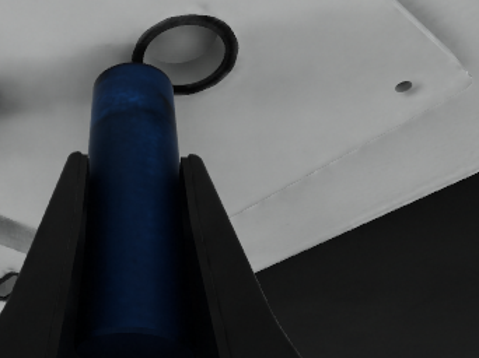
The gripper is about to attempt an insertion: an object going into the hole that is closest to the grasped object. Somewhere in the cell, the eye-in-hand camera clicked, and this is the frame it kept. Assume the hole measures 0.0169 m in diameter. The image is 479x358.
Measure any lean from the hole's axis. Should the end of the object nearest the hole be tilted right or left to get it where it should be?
left
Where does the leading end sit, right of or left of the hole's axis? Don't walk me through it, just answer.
Left
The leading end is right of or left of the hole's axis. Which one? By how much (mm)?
Left, 11 mm
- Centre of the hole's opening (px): (184, 57)
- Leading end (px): (132, 90)
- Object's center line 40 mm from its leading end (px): (133, 283)
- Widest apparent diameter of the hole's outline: 83 px
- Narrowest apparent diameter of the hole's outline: 61 px
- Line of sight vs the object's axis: 43 degrees
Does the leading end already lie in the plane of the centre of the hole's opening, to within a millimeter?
No
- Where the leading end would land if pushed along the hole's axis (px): (129, 62)
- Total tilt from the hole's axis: 3 degrees
